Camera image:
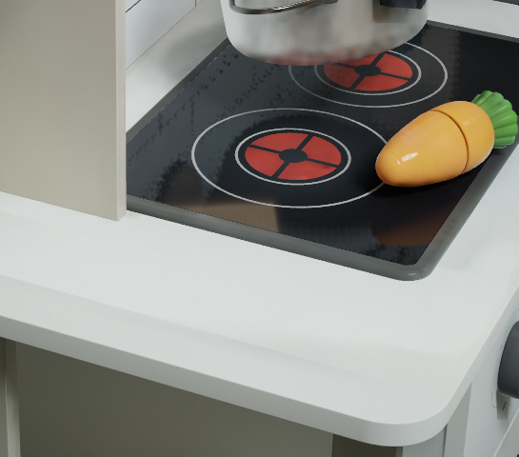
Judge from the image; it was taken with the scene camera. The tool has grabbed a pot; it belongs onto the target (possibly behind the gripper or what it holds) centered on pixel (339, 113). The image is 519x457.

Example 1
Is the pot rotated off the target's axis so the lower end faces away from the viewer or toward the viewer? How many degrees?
Toward, 8.3°

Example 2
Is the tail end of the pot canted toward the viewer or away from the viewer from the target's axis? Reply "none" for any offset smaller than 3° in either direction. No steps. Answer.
Away

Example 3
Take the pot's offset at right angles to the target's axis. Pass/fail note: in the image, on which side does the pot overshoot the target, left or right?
Left

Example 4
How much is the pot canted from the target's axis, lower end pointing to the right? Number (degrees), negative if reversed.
9.2

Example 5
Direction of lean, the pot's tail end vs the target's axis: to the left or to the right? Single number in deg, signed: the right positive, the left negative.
-9.2

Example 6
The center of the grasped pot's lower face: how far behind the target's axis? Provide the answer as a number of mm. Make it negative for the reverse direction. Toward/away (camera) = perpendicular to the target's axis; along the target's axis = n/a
9.8

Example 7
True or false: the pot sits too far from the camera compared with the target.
True
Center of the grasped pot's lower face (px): (329, 38)
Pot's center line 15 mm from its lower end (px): (326, 11)
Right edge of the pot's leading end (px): (419, 29)
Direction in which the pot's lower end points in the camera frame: [0.14, 0.92, 0.38]
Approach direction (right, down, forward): [-0.01, 0.85, 0.52]

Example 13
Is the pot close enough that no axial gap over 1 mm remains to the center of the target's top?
No
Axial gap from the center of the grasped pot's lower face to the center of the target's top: 40.3 mm
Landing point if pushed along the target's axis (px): (325, 104)
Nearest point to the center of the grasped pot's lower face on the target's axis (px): (343, 47)
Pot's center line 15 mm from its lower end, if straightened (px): (330, 13)
